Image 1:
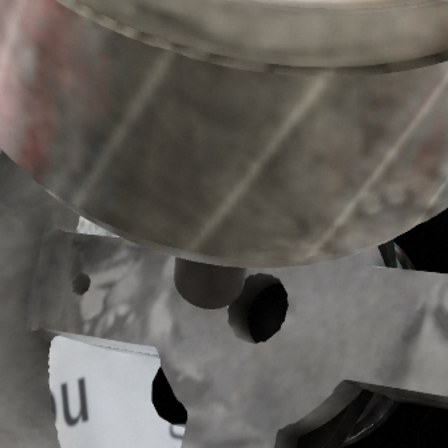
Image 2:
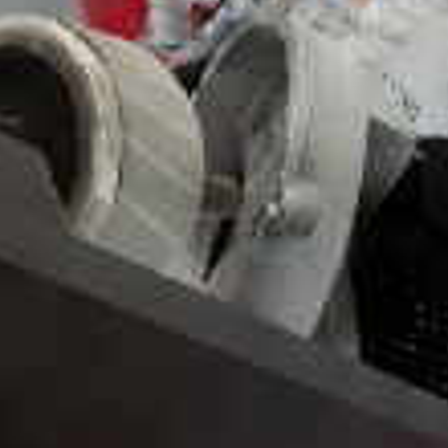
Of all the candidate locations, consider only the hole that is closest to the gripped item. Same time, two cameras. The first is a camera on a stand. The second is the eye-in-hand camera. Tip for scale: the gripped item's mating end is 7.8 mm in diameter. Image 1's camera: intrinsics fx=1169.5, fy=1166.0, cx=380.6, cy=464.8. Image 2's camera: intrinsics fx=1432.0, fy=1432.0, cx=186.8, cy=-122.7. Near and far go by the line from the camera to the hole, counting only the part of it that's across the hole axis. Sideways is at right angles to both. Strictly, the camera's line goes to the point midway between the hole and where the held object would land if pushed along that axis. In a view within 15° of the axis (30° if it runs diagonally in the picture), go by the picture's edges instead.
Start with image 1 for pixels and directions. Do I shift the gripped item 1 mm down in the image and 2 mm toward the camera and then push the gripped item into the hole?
Not yet. Swing the gripped item's back end 28 degrees down in the image and 31 degrees away from the camera, pivoting on its leading end. Then make that move, and guide it straight in.
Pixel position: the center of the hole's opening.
[257, 308]
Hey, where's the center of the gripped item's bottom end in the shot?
[209, 278]
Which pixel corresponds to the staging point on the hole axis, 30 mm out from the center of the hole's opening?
[79, 230]
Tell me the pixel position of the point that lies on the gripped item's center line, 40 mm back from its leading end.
[240, 35]
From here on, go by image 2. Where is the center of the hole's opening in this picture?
[260, 222]
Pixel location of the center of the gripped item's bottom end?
[225, 199]
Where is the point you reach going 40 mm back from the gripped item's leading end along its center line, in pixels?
[99, 175]
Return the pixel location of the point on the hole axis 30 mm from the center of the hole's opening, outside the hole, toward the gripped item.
[115, 171]
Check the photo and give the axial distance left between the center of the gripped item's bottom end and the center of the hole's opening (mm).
8 mm
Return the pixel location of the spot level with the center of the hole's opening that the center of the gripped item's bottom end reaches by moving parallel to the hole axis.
[262, 212]
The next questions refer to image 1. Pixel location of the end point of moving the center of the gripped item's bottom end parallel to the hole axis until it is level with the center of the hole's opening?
[249, 296]
